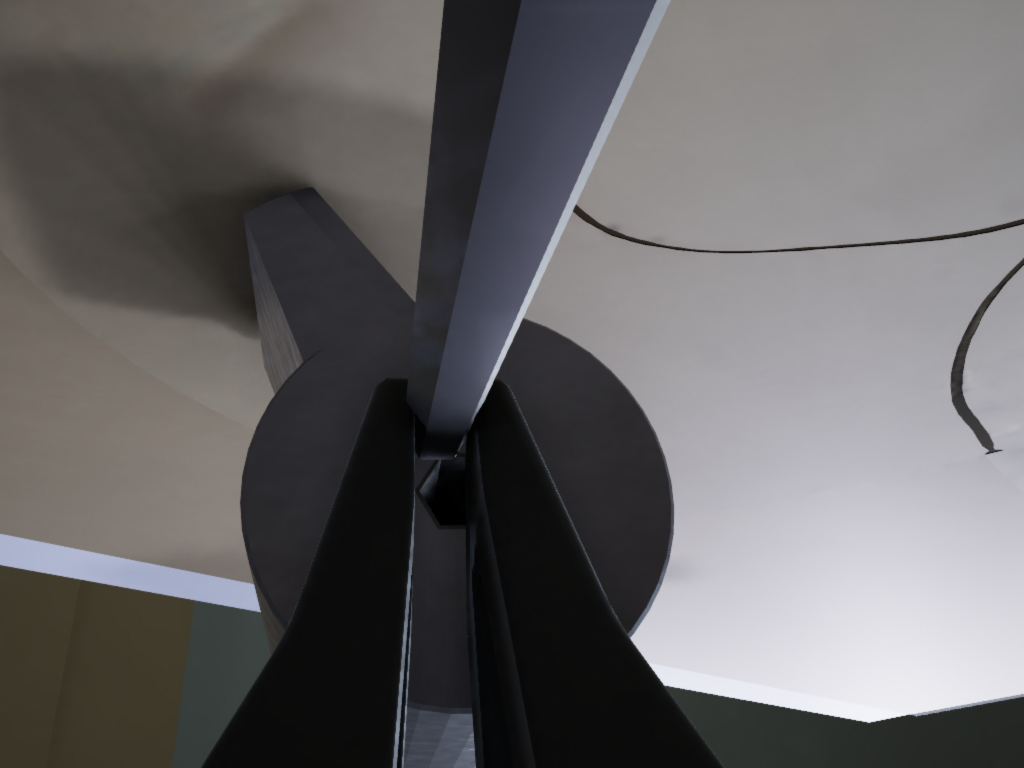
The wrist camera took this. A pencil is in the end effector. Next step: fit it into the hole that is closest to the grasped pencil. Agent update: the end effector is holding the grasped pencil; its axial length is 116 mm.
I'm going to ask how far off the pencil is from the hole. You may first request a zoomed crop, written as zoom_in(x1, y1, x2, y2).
zoom_in(170, 190, 660, 680)
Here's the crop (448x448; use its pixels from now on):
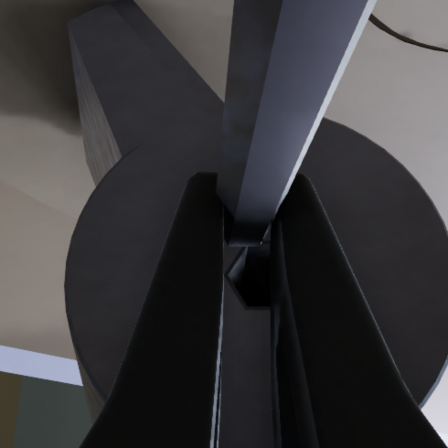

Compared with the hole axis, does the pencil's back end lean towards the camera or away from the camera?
towards

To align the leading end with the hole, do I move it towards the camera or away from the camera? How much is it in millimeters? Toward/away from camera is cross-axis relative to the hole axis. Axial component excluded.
5.6 mm away

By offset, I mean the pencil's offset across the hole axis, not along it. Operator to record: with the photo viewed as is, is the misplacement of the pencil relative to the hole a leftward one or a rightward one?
Leftward

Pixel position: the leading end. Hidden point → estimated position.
[243, 220]

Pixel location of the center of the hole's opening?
[267, 274]

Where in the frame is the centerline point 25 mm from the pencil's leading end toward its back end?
[256, 177]

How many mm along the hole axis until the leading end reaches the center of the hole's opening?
27.8 mm

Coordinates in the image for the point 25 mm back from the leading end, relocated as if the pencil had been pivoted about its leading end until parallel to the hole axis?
[262, 107]

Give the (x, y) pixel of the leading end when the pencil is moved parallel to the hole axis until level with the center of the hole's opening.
[229, 305]
